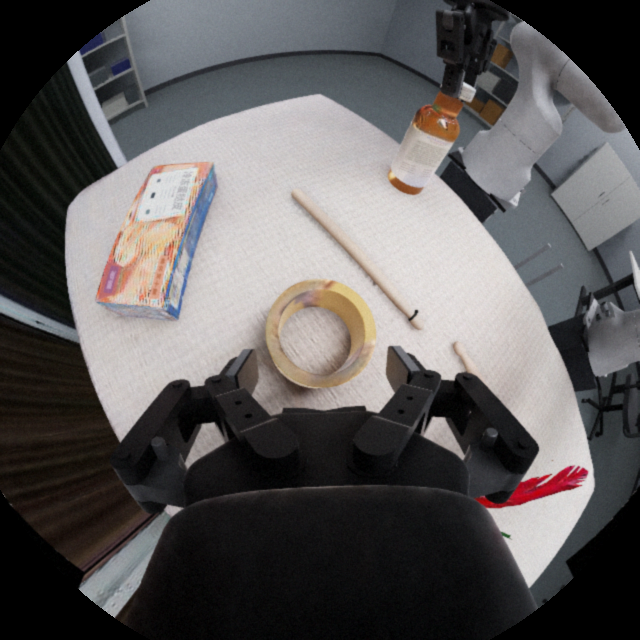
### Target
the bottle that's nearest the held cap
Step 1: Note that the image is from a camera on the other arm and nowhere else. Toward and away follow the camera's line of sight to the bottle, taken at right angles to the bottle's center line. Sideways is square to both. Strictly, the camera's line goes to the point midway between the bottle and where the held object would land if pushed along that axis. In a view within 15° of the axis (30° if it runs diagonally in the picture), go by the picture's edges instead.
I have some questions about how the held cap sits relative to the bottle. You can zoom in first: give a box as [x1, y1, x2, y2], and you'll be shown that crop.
[410, 50, 510, 150]
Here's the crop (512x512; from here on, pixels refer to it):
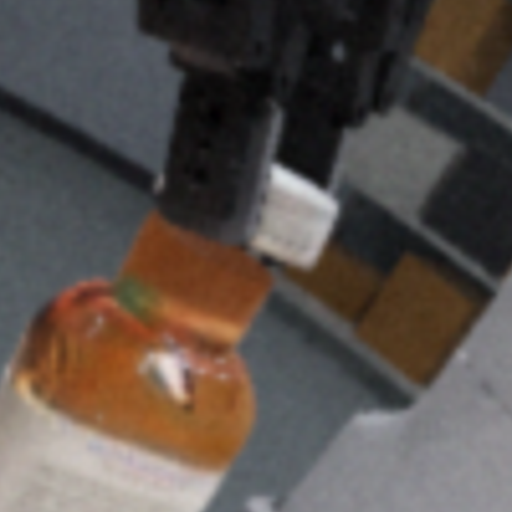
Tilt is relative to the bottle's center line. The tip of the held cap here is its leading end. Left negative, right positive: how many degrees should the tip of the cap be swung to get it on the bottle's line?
-3.9°
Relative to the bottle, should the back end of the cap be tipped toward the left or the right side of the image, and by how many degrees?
Toward the right side, 3.9 degrees
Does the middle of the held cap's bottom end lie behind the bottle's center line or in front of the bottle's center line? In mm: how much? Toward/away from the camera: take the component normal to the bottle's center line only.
Unclear from this view: probably between 6.0 mm in front and 21.0 mm behind. I'd look again from closer, or from another side.
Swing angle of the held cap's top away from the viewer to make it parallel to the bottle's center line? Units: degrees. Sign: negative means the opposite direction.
-2.2
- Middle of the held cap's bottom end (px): (234, 227)
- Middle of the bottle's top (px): (212, 246)
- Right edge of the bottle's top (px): (275, 282)
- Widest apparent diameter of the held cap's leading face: 176 px
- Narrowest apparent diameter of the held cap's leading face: 24 px
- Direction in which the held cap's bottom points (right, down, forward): [-0.09, 0.34, 0.94]
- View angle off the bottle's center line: 77.1°
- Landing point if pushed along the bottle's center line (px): (220, 252)
